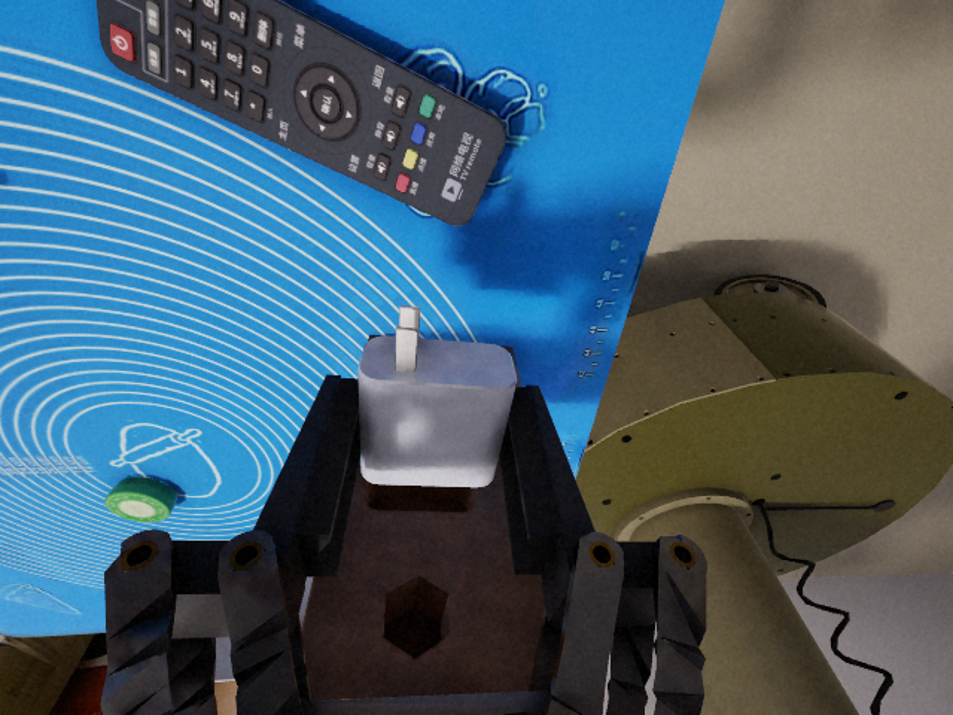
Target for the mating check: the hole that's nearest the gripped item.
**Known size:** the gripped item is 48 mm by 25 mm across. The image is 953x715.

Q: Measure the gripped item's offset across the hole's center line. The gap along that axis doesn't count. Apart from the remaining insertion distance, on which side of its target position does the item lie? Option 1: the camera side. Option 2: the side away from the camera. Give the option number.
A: 1
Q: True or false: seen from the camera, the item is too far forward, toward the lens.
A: True
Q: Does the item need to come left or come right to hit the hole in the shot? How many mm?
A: Left, 1.5 mm
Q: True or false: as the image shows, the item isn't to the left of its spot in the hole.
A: True
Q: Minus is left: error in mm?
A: 1.5 mm
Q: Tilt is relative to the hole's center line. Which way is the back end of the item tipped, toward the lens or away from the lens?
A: Away from the lens
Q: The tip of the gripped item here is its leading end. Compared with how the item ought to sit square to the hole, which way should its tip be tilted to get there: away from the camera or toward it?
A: Away from the camera
